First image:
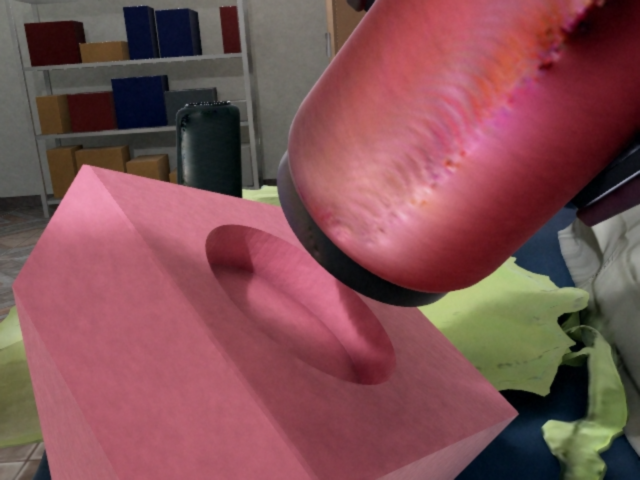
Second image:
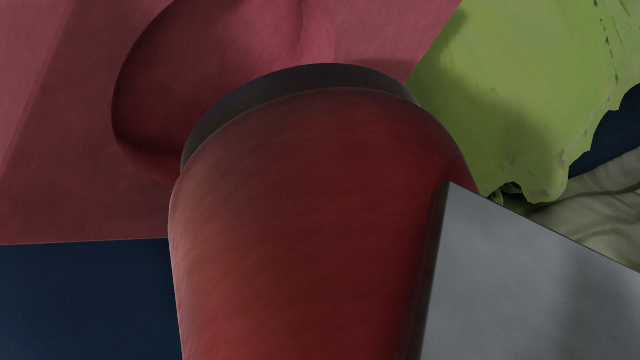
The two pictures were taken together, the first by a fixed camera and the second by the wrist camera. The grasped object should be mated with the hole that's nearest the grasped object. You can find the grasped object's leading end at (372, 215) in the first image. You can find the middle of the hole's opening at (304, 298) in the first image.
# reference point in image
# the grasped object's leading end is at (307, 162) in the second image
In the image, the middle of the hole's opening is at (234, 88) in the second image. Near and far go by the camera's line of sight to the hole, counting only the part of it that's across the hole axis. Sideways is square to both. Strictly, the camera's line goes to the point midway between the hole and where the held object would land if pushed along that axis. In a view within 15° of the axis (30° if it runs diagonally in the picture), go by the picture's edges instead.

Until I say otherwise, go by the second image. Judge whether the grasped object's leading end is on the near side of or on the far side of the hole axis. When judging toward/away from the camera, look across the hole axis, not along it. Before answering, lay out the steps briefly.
The second image: leading end at (307, 162), hole at (234, 88)
The first image: leading end at (372, 215), hole at (304, 298)
Let g be the gap along the axis, d the offset away from the second image's camera, and s the offset to the right in the second image
s ≈ 0.7 mm
In the second image it looks 21.0 mm out along the axis: 0.74 g + 0.67 d = 21.0
In the first image it looks 0.5 mm across the axis (right is positive): 0.79 d - 0.61 s = 0.5
Solving: g = 27.3 mm, d = 1.2 mm
So: Far side
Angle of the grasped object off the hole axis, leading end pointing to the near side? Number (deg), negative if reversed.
-13
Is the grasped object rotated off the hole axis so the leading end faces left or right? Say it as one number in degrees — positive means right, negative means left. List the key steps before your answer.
Leading end at (307, 162)
30 mm back along its center line: (341, 287)
If it were straight, that would be at (402, 266)
The difference has a component of 58.7 px left
At about 5.63 px/mm, that's 58.7 / 5.63 = 10.4 mm
Its tail end leans asin(10.4 / 30) = 20° that way, so its leading end points right
So: +20
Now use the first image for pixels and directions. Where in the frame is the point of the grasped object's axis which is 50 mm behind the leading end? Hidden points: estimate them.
(512, 56)
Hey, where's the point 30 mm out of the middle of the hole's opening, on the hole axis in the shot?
(376, 205)
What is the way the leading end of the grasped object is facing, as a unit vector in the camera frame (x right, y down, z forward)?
[-0.48, 0.58, 0.66]
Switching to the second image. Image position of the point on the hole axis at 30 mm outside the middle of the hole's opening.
(310, 171)
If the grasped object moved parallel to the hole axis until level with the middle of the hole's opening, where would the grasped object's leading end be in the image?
(239, 88)
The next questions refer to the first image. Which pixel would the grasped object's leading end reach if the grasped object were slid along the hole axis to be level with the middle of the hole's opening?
(307, 297)
